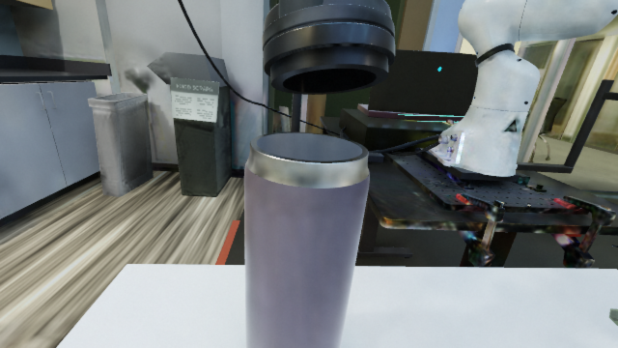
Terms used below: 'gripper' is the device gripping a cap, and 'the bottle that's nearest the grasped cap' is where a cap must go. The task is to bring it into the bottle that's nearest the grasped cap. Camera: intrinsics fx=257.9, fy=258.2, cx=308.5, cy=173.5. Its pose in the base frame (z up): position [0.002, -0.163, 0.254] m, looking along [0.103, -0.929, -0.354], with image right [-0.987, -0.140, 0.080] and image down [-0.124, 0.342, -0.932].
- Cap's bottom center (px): (328, 82)
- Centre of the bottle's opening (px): (309, 144)
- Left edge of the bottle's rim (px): (257, 139)
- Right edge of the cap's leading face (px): (386, 79)
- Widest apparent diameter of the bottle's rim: 107 px
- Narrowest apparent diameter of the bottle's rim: 27 px
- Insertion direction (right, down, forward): [-0.08, 0.93, 0.35]
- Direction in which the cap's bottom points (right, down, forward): [0.05, 0.99, 0.10]
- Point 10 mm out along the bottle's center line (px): (310, 129)
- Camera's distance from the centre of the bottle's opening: 17.4 cm
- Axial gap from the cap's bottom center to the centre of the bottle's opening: 40 mm
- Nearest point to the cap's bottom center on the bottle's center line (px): (314, 81)
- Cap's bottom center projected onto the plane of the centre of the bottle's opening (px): (322, 146)

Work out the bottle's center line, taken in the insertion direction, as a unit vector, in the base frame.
[0.00, 0.00, -1.00]

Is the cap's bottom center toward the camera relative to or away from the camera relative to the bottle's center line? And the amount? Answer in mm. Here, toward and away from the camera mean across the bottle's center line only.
Hard to tell from this view: probably between 10 mm toward and 2 mm away. A closer look or another angle would help.

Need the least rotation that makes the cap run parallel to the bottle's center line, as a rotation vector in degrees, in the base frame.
[-14, -10, 0]

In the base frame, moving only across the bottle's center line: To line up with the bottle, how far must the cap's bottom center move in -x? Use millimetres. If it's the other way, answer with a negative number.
-9

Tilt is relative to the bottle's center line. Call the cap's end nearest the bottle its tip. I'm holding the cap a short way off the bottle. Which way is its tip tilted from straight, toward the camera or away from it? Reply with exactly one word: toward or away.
toward

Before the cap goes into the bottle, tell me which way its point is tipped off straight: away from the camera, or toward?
Toward

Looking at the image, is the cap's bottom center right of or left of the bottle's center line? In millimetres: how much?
9 mm right

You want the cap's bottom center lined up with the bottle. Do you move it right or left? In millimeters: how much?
9 mm left

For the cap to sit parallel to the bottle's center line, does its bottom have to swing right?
No

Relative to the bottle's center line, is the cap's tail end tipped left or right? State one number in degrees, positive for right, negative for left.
-8.2
